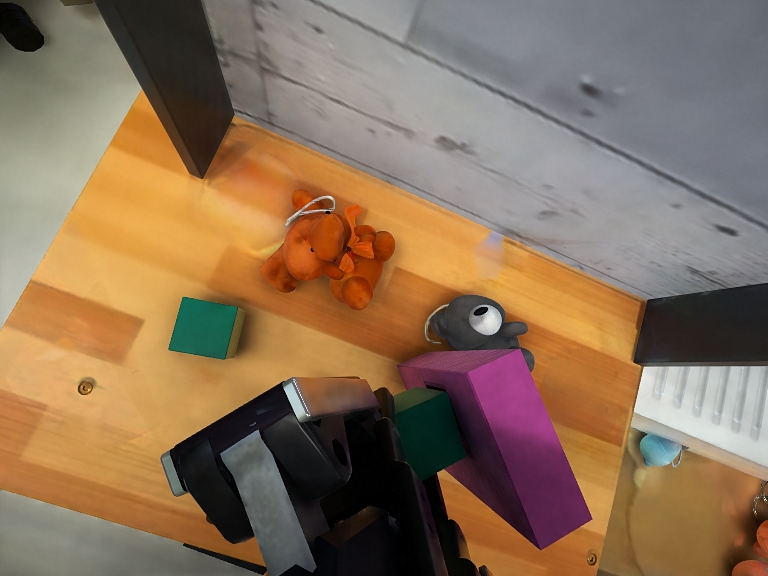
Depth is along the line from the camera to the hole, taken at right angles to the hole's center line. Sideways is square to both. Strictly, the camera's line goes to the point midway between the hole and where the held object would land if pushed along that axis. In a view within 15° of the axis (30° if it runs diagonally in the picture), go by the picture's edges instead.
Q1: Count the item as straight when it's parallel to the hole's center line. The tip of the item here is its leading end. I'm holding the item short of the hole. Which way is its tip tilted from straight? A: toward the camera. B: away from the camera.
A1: B
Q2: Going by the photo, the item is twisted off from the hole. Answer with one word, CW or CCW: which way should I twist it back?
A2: CCW
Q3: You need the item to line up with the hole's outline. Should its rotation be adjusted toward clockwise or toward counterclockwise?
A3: It should be adjusted toward counterclockwise.
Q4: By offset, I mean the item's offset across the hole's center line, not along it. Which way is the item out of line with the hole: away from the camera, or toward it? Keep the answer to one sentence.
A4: It is out of line toward the camera.
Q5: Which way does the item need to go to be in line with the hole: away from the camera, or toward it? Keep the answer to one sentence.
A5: It needs to go away from the camera.
